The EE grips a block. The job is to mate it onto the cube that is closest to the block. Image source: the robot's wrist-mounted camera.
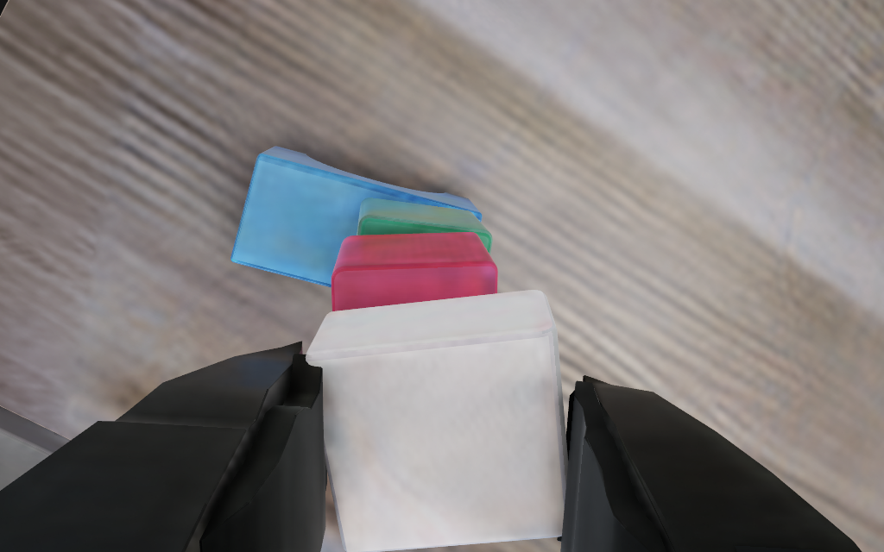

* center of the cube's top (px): [416, 346]
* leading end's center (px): [446, 392]
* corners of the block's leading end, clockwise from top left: [324, 310], [544, 285], [560, 470], [359, 488]
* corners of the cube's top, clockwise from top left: [329, 266], [499, 262], [496, 421], [336, 427]
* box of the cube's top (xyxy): [329, 262, 499, 427]
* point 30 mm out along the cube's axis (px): [427, 420]
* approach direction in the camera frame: [-0.09, -0.24, 0.97]
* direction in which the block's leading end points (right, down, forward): [0.04, -0.31, 0.95]
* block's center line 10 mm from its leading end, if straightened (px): [454, 423]
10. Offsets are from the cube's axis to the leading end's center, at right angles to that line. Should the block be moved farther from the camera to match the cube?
Yes
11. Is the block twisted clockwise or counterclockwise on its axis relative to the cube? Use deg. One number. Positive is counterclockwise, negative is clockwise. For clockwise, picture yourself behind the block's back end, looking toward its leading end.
8
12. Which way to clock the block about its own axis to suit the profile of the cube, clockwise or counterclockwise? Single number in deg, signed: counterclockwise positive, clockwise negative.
-8
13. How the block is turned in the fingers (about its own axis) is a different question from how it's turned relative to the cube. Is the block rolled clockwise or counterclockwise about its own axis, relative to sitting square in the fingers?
counterclockwise
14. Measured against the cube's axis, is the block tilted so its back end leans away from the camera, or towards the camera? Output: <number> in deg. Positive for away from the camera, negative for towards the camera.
3
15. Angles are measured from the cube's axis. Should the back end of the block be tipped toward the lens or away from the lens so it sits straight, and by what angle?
Toward the lens, 3°
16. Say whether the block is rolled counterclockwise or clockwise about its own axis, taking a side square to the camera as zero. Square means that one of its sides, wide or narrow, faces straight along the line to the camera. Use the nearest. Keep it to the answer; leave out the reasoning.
counterclockwise
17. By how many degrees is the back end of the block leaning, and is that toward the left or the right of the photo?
8°, toward the left.
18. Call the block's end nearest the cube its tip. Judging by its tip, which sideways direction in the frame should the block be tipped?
Left
